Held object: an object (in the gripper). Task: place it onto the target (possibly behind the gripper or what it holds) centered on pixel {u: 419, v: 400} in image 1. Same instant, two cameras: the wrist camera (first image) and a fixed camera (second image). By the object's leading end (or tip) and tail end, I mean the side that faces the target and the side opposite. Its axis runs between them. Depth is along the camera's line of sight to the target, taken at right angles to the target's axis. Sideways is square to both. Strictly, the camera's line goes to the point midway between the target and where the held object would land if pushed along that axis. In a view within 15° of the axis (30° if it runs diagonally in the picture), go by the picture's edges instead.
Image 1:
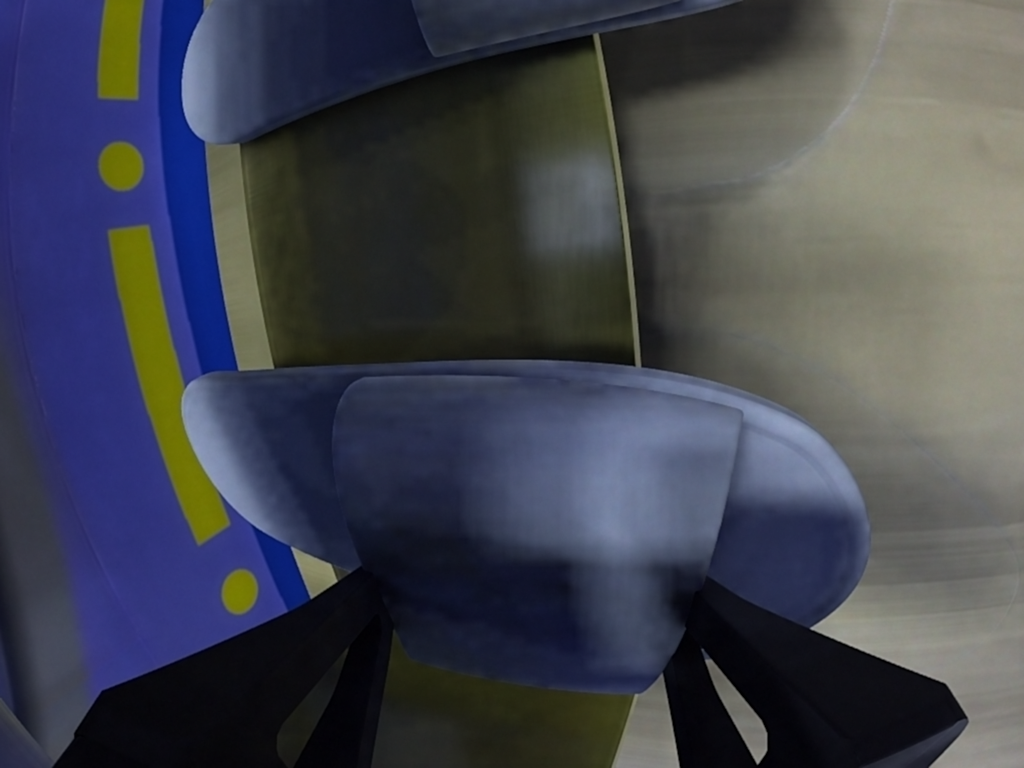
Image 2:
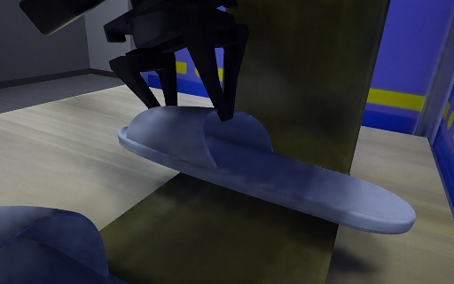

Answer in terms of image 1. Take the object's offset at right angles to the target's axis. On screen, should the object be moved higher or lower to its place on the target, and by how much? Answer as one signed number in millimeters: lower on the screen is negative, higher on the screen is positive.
+28 mm
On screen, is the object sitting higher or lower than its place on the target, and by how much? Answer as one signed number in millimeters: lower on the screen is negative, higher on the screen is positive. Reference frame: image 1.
-28 mm
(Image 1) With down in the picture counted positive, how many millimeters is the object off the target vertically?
28 mm
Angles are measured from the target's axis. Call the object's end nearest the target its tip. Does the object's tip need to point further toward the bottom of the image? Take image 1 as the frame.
Yes
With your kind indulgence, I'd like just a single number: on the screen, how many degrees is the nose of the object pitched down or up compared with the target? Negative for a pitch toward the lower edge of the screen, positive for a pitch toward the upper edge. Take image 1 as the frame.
+8°
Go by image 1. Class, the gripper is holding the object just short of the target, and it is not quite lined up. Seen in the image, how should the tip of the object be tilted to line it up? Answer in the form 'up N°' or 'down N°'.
down 8°
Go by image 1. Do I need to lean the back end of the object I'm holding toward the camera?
Yes.
